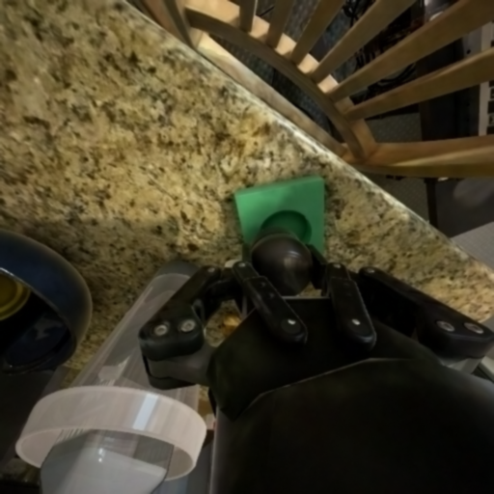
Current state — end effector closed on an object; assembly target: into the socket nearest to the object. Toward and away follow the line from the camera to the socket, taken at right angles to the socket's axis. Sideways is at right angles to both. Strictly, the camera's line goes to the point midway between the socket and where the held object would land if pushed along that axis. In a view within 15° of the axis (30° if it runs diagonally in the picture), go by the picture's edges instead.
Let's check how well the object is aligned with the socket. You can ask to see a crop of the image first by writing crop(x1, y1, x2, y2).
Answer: crop(190, 160, 340, 310)
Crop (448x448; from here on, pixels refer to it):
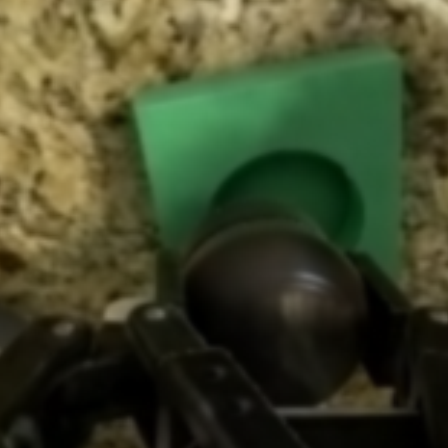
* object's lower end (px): [252, 269]
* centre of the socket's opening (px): [284, 226]
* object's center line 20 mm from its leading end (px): [263, 305]
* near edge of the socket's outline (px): [261, 154]
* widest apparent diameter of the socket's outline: 162 px
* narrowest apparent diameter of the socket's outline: 141 px
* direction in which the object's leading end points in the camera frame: [-0.03, -0.48, 0.88]
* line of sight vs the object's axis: 31.1 deg
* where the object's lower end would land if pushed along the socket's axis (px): [244, 238]

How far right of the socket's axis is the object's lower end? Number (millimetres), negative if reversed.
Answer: -14

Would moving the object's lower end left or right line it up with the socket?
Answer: right
